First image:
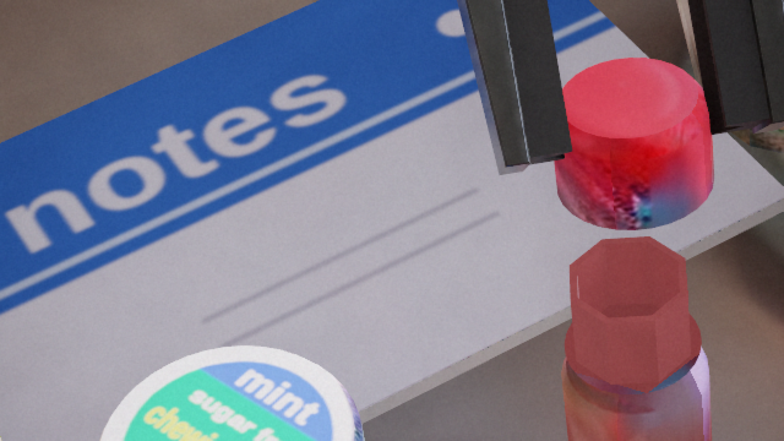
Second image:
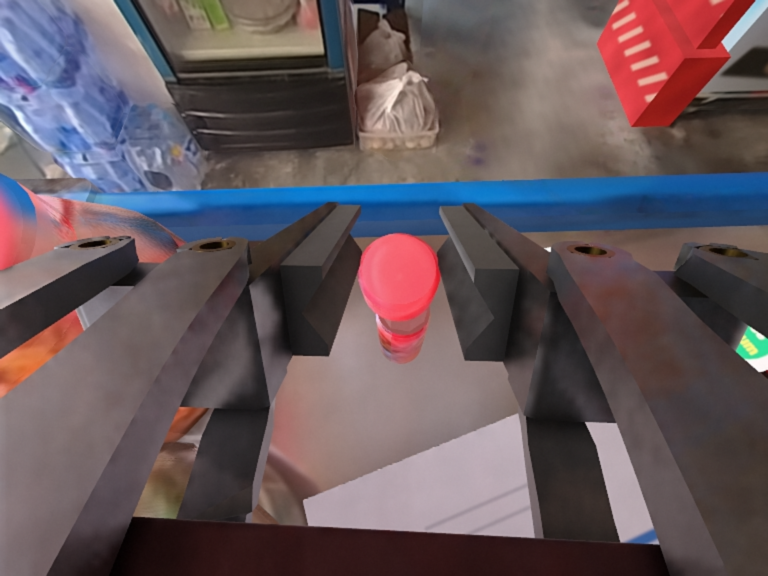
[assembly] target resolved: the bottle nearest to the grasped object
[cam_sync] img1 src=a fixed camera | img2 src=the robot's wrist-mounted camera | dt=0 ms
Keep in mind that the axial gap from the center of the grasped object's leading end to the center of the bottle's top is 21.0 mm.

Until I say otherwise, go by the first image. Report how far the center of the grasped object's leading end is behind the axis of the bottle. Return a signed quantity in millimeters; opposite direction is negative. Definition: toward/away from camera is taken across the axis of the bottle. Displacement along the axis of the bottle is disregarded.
4.3
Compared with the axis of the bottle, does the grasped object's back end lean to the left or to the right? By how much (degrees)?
1° left
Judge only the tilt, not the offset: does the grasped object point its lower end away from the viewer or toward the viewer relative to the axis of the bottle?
toward
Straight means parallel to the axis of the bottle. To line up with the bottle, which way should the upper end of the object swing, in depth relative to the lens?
Toward the lens
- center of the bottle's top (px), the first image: x=628, y=279
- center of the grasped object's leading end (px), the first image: x=635, y=183
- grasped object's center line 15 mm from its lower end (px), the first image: x=630, y=117
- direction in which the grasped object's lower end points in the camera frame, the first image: [0.12, 0.78, 0.61]
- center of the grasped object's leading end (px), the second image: x=398, y=285
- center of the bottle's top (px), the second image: x=404, y=296
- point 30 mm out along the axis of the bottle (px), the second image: x=407, y=266
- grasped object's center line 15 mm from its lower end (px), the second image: x=398, y=272
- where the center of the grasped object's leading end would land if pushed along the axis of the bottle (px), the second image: x=397, y=303
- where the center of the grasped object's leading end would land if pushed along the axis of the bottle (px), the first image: x=640, y=262
